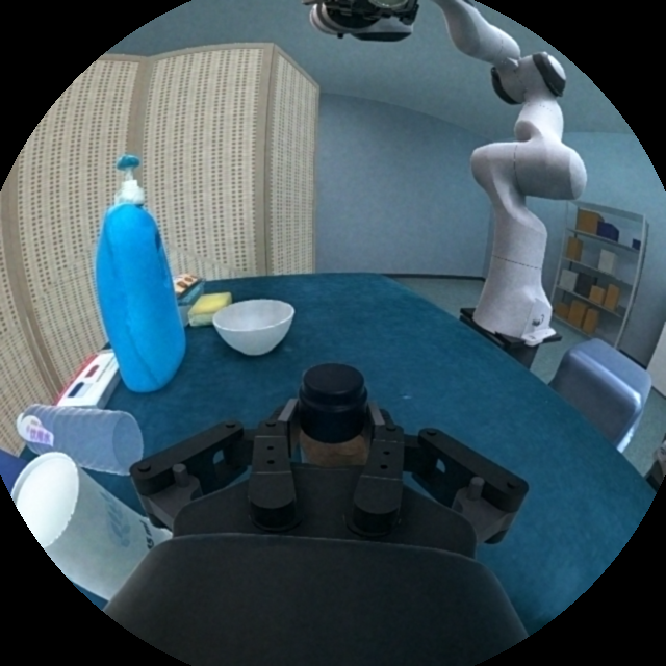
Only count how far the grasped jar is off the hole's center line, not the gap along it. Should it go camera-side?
No.

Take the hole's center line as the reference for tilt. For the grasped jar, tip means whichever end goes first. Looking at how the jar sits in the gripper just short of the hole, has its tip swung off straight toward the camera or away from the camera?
Its tip has swung 7° toward the camera.

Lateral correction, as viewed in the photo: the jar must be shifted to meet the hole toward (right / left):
Right

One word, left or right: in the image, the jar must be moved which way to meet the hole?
right

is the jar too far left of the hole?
yes
